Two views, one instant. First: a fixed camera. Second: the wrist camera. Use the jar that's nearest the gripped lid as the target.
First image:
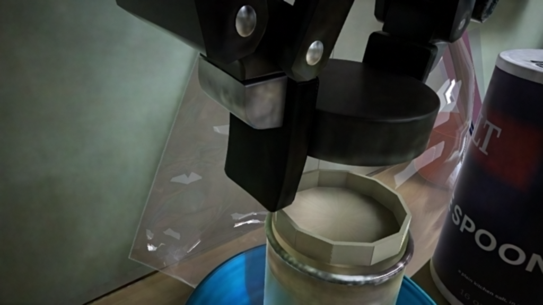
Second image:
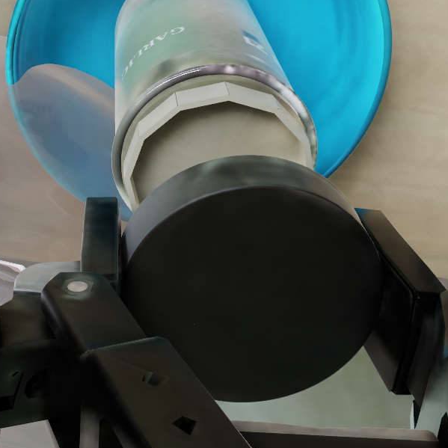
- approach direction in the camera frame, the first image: [-0.05, 0.89, 0.45]
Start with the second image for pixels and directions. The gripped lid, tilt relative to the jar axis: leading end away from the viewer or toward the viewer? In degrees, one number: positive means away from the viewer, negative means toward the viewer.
3.8
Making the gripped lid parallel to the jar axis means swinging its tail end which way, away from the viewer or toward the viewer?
away
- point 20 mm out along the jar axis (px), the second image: [230, 230]
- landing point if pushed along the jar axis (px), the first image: [330, 197]
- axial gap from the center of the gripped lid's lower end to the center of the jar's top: 27 mm
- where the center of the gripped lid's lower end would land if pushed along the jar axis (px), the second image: [222, 195]
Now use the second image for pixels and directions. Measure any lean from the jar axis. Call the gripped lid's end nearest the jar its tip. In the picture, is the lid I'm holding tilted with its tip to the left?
Yes
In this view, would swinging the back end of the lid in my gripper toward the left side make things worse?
No
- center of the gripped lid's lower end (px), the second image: [239, 266]
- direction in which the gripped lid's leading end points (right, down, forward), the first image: [-0.09, 0.86, 0.50]
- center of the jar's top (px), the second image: [218, 181]
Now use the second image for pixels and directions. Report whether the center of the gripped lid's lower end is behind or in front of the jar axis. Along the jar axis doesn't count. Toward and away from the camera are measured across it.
behind
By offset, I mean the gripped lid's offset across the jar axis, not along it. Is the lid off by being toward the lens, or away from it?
Away from the lens, 4 mm.
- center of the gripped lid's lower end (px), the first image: [341, 122]
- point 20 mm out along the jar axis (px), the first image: [350, 146]
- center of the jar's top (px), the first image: [341, 201]
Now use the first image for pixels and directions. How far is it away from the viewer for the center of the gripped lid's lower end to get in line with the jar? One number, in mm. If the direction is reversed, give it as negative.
-1
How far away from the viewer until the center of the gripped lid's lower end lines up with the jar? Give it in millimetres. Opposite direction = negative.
-1
